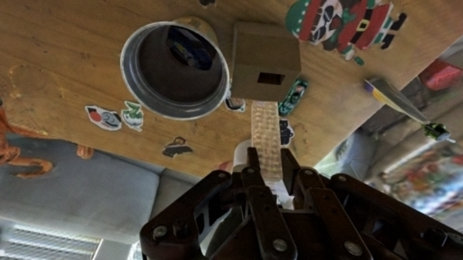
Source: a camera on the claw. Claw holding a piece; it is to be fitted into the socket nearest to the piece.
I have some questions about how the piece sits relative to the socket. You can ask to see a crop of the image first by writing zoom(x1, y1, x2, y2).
zoom(170, 70, 360, 260)
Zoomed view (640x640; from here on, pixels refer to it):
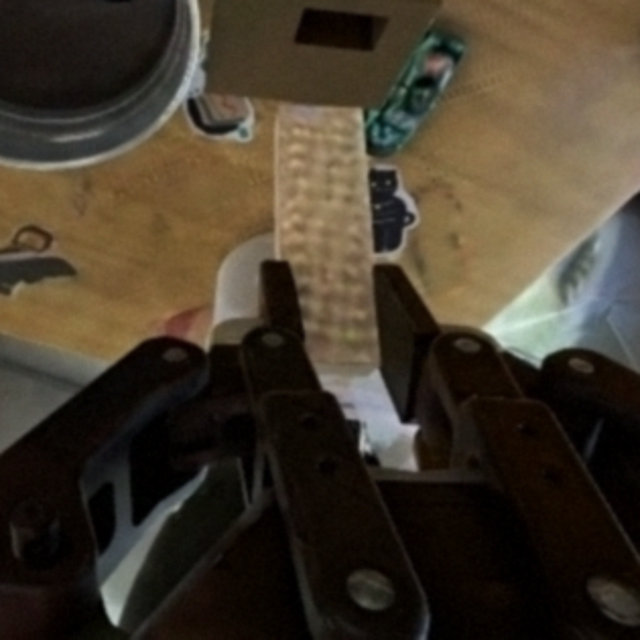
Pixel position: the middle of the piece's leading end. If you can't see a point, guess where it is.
[316, 119]
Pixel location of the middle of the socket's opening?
[339, 30]
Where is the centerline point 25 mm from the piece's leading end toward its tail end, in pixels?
[320, 193]
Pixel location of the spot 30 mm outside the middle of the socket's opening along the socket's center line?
[340, 110]
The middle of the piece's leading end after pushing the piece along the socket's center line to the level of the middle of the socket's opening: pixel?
[317, 32]
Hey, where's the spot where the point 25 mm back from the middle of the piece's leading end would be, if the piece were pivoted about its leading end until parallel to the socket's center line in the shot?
[316, 194]
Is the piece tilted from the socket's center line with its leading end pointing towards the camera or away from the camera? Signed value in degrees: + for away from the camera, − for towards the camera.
1
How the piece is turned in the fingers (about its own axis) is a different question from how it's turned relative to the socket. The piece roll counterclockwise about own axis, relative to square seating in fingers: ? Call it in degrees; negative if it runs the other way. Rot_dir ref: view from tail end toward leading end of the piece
1
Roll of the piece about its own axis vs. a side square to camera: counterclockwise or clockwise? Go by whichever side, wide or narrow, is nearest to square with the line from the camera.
Clockwise
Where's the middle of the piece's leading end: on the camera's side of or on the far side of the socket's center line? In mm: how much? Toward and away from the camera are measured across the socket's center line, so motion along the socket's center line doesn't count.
0.5 mm to the far side
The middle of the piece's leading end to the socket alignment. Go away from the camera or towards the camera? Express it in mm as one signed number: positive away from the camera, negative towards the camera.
-0.5
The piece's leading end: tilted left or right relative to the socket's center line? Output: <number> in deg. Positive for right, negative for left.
-2
